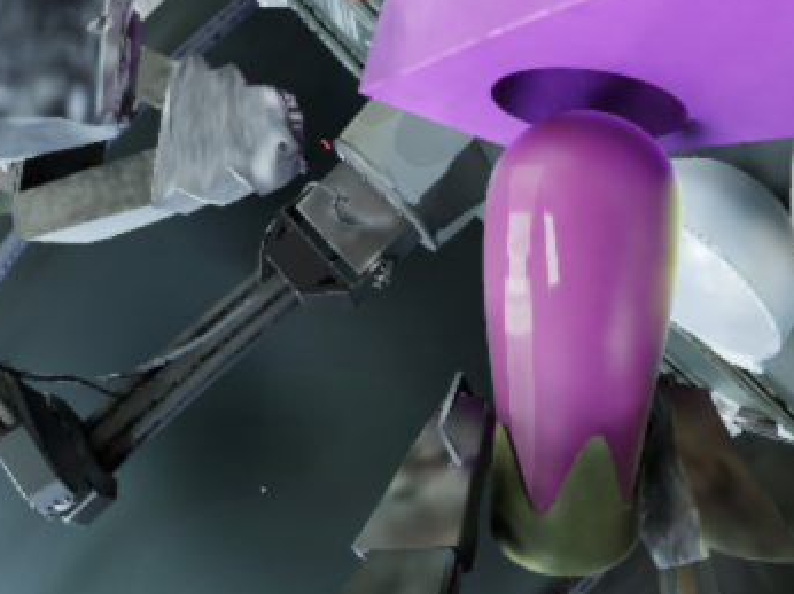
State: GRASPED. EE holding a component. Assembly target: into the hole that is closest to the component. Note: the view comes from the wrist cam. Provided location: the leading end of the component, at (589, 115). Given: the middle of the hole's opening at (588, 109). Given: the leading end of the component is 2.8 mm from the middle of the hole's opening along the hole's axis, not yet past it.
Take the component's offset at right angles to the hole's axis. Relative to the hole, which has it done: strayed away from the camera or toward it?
toward
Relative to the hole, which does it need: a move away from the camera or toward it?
away
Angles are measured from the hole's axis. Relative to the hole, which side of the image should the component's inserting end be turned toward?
Right
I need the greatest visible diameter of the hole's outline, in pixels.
199 px
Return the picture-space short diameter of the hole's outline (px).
68 px
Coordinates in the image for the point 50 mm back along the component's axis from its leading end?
(571, 425)
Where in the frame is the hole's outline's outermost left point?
(491, 96)
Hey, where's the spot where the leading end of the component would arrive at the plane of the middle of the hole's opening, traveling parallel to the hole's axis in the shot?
(591, 100)
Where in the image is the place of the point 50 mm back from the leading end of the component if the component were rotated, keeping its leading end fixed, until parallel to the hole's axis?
(549, 423)
